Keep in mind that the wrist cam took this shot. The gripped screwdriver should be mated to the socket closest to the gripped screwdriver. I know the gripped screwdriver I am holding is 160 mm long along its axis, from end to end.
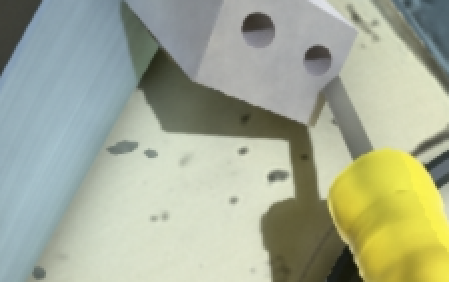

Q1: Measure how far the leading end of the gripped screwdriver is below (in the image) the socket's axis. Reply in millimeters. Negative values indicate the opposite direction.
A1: 1.8
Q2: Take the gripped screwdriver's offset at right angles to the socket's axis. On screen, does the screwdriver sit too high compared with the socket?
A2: No
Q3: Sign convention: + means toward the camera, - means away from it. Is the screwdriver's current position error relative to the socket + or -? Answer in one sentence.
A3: The error is -.
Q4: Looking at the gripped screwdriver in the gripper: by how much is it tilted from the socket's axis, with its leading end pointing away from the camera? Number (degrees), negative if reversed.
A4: 8.9
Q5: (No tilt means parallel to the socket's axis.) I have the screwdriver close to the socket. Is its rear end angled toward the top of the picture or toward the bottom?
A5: Bottom
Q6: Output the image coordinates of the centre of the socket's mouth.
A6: x=318, y=60
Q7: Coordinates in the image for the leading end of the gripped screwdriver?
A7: x=330, y=82
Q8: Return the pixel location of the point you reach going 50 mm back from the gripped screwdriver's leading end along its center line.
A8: x=384, y=201
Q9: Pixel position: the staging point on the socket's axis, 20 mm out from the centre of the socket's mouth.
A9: x=357, y=99
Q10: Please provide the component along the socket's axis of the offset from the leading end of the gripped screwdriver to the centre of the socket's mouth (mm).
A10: 3.1 mm
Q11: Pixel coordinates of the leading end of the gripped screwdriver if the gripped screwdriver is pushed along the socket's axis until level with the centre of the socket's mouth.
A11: x=325, y=76
